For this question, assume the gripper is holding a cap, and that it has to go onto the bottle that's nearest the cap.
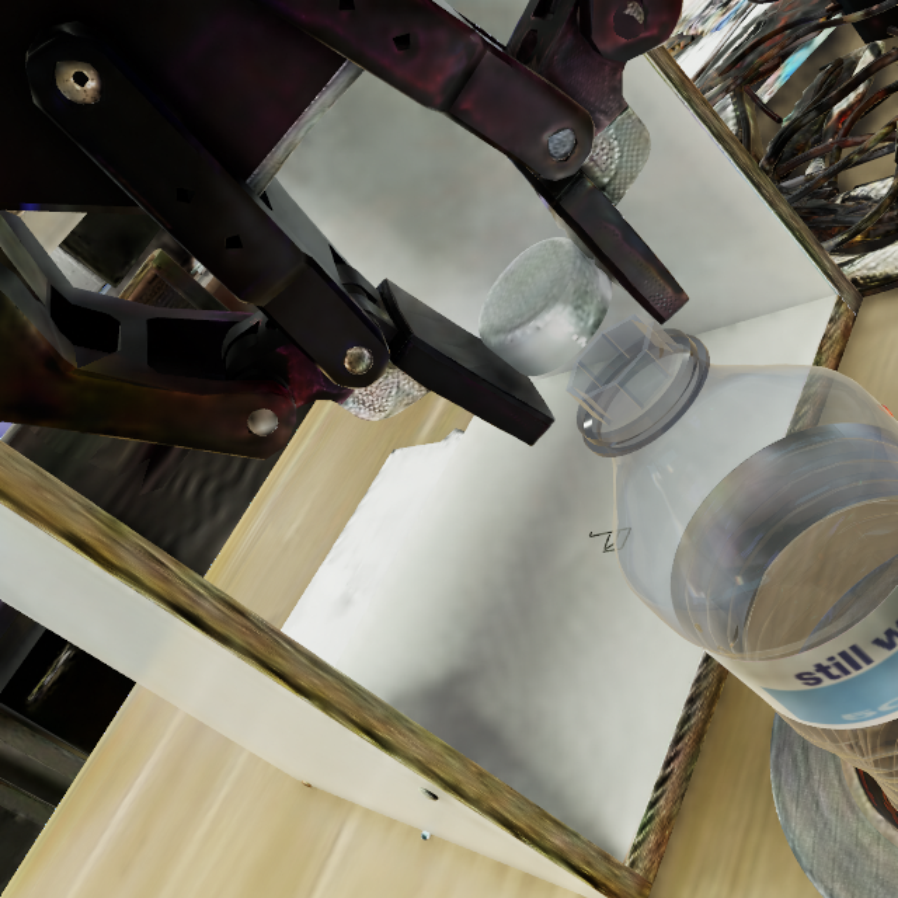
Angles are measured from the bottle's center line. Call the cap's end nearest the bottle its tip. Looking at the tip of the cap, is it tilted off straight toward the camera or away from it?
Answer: Away
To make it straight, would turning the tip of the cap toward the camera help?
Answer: Yes
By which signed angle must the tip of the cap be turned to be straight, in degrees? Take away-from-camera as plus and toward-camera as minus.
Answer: -7°
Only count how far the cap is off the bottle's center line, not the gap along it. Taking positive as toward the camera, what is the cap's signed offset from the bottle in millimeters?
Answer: -9.2 mm
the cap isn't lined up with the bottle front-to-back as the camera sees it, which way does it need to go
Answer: forward, toward the camera
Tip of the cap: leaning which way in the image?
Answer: Right
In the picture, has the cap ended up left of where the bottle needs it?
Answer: Yes
